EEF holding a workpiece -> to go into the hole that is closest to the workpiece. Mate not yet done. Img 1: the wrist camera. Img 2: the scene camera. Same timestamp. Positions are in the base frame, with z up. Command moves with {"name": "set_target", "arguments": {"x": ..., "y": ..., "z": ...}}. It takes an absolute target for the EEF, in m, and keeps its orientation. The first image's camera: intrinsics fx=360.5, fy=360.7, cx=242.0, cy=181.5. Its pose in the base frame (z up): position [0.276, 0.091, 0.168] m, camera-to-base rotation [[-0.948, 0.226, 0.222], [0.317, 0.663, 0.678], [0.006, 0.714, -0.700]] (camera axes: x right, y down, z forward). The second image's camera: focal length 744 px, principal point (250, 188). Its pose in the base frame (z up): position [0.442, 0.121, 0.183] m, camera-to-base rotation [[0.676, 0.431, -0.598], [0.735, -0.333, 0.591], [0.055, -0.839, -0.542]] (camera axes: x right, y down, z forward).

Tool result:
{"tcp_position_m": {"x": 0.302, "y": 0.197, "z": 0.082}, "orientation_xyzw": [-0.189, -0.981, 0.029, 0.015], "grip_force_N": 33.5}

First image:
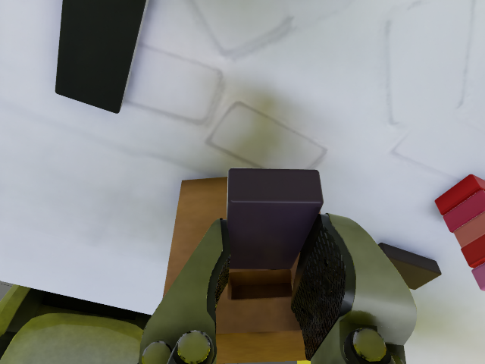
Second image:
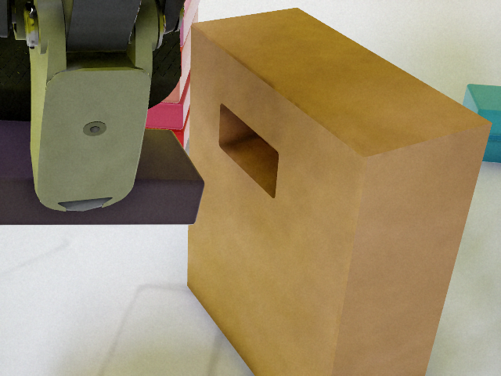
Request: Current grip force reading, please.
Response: 33.5 N
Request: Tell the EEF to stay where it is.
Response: {"name": "set_target", "arguments": {"x": 0.302, "y": 0.197, "z": 0.082}}
